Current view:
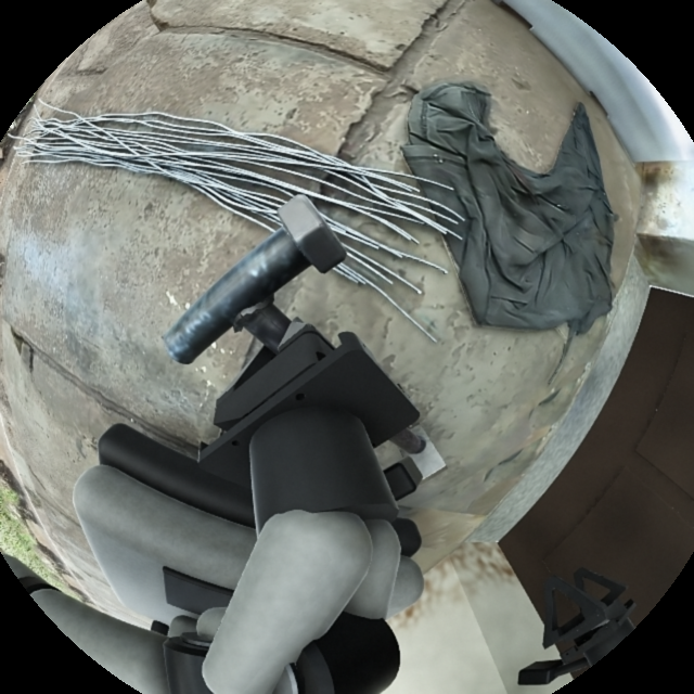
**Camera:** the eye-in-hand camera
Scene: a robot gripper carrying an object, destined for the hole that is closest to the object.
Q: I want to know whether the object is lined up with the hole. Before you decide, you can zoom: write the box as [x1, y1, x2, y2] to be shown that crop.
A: [360, 390, 470, 500]
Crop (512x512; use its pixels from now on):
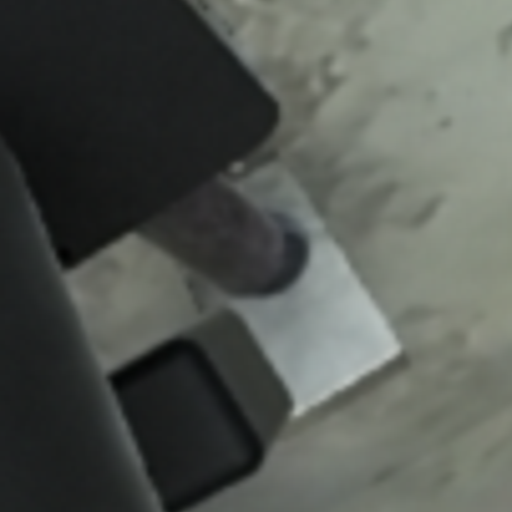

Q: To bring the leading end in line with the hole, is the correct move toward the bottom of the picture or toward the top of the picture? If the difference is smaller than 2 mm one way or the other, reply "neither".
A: Up

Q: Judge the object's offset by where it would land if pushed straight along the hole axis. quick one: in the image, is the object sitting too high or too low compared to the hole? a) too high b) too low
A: b

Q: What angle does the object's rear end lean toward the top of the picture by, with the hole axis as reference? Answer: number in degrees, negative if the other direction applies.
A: 2.9

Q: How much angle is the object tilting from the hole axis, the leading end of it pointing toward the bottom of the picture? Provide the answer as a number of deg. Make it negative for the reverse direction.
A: 2.9

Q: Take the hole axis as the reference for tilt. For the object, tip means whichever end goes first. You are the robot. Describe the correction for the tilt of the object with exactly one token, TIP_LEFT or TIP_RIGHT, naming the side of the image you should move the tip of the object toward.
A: TIP_LEFT
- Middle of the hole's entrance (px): (262, 253)
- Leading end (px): (244, 255)
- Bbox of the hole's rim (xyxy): [219, 210, 306, 295]
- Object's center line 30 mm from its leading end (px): (202, 221)
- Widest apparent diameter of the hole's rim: 91 px
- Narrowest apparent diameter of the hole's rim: 82 px
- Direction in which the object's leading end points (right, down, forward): [0.55, 0.57, 0.61]
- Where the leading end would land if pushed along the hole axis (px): (251, 265)
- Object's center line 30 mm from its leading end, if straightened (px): (221, 222)
